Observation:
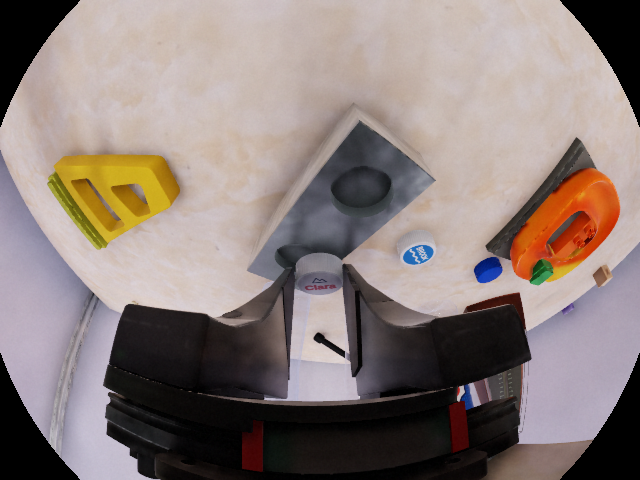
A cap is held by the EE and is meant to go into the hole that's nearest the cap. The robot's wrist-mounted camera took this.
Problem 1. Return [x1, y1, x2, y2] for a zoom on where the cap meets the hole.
[240, 170, 420, 350]
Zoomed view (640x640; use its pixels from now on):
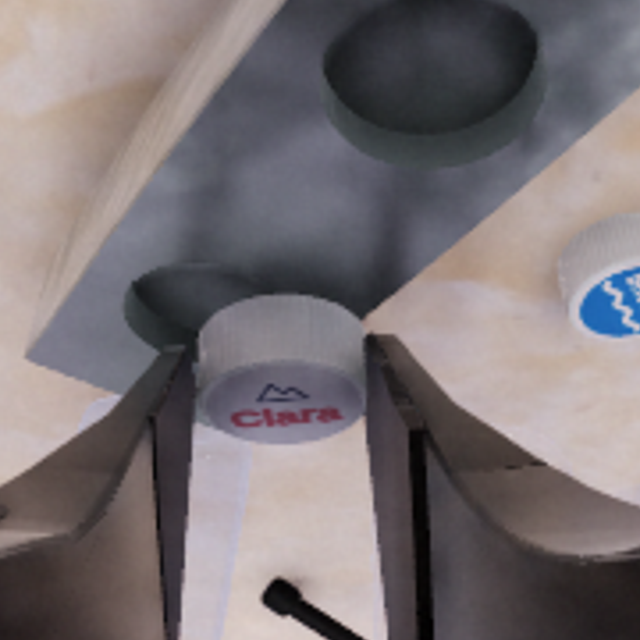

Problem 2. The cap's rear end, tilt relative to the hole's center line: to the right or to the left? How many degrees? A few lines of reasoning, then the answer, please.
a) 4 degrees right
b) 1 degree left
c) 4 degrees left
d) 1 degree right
Leading end at [282, 345]
10 mm back along its center line: [284, 393]
If it were straight, that would be at [280, 392]
The difference has a component of 3.8 px to the right
At about 5.73 px/mm, that's 3.8 / 5.73 = 0.7 mm
Its rear end leans asin(0.7 / 10) = 4° that way, so its leading end points to the left
Answer: a

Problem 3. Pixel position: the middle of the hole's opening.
[206, 317]

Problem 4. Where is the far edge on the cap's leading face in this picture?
[276, 389]

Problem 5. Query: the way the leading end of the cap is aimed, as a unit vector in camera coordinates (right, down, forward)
[-0.02, -0.75, 0.66]

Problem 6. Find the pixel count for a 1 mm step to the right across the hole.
5.4

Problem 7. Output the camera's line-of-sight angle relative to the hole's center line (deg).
54

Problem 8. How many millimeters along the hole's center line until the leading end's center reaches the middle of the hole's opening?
4.1 mm

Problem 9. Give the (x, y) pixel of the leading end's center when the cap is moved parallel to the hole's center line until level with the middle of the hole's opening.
[283, 327]
